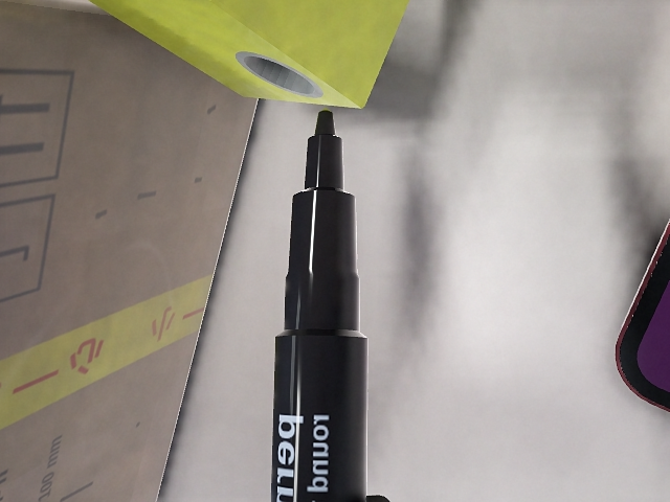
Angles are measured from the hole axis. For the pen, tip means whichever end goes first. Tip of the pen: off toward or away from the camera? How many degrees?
Away, 9.2°
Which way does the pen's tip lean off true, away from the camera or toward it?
Away
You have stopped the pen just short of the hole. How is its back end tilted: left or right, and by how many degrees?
Right, 20.5°
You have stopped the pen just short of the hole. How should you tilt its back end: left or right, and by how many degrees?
Left, 20.5°
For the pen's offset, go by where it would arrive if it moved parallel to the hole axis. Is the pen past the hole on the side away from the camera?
No
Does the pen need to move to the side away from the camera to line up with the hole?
Yes
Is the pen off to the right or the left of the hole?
It's off to the right.
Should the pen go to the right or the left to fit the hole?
It should go to the left.
